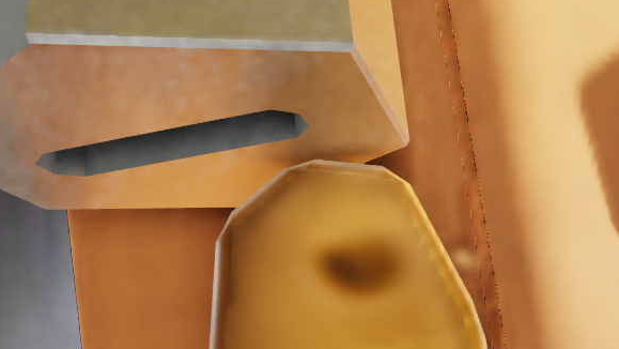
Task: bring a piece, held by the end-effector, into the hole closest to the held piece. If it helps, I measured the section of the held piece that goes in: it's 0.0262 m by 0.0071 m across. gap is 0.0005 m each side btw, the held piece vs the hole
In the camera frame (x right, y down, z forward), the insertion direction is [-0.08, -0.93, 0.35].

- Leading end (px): [323, 163]
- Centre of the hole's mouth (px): [169, 145]
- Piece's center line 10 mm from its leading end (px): [335, 257]
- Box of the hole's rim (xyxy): [39, 109, 307, 176]
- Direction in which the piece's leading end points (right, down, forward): [-0.10, -0.93, 0.35]
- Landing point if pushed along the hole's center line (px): [323, 160]
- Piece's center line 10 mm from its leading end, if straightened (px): [332, 257]
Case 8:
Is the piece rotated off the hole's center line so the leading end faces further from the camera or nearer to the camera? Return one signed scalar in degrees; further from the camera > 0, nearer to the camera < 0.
0.1
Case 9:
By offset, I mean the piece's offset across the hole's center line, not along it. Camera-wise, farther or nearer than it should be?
Farther
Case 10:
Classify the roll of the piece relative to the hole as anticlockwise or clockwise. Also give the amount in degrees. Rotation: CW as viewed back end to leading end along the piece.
Clockwise, 13.3°
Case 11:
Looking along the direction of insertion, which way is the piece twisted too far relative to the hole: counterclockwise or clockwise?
clockwise
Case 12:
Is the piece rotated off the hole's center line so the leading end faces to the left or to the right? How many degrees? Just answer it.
Left, 1.3°
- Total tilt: 1.3°
